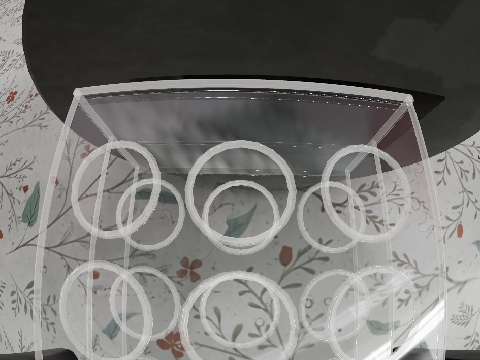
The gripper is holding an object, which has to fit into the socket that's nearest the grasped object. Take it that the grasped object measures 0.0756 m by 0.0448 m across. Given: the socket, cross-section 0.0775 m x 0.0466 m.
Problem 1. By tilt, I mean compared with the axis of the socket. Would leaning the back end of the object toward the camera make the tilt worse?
Yes
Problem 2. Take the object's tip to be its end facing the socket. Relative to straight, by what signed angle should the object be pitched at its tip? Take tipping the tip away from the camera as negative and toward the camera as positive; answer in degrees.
+5°
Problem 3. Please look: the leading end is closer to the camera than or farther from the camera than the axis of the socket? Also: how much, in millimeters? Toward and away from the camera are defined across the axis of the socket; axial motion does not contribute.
Closer, 5.1 mm
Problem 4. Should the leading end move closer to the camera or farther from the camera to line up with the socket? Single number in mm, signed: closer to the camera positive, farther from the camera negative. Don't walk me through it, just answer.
-5.1
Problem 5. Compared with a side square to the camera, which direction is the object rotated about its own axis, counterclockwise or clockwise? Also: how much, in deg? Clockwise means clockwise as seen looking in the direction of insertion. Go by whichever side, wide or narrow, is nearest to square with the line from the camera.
0 degrees
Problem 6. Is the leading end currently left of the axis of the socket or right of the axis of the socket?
Left
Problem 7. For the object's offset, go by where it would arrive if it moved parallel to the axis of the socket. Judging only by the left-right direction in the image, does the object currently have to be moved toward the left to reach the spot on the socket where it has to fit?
No
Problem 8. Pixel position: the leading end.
(242,134)
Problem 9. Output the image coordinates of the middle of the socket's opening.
(289,126)
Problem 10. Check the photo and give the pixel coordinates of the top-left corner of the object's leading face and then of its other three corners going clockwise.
(72,87), (414,93), (347,169), (136,165)
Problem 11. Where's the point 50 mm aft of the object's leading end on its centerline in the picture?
(239,336)
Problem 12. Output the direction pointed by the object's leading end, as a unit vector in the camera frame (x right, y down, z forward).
[0.01, -0.94, 0.35]
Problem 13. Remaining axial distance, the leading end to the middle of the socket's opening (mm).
4.6 mm
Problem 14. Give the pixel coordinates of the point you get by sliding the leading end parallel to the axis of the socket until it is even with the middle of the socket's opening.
(242,118)
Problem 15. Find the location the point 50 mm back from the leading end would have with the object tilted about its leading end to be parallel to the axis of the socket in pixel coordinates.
(240,332)
